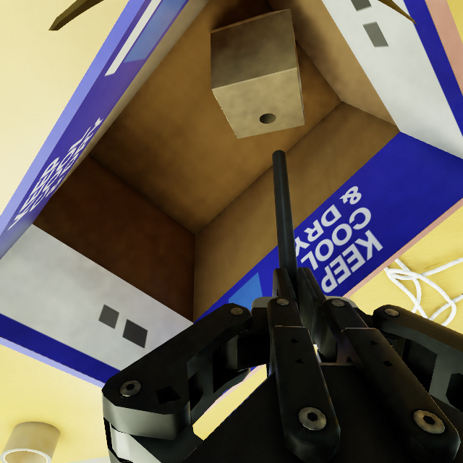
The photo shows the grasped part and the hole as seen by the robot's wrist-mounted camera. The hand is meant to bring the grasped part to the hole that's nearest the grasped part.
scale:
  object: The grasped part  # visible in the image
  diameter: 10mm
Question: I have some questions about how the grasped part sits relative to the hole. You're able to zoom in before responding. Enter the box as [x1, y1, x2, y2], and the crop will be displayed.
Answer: [200, 50, 340, 190]
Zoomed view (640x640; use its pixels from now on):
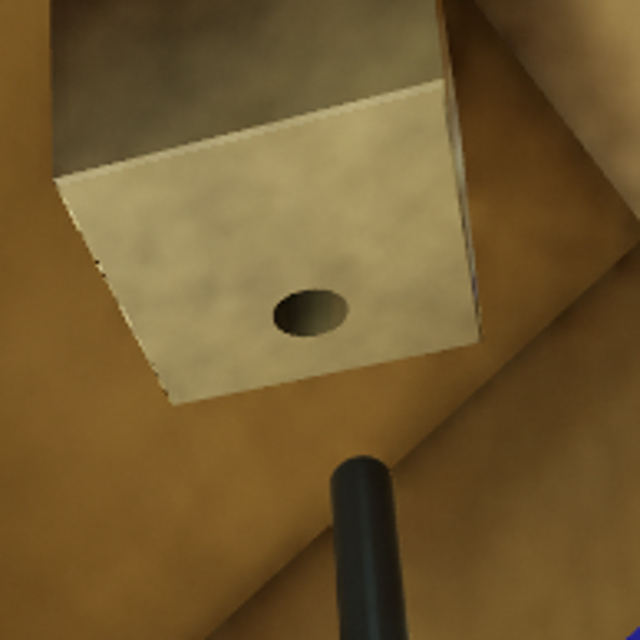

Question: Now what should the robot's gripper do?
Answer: Tilt the grasped part's rear end 16 deg away from the viewer, pivoting on its leading end. Move the grasped part 6 mm to the left and 4 mm away from the viewer. Then guide it straight in.
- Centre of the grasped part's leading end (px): [360, 471]
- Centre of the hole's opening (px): [310, 313]
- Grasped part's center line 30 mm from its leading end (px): [372, 617]
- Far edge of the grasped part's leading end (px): [361, 492]
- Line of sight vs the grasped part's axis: 44 deg
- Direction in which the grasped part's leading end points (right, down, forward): [0.02, -0.84, 0.54]
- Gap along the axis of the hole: 33 mm
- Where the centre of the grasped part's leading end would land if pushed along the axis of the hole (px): [345, 292]
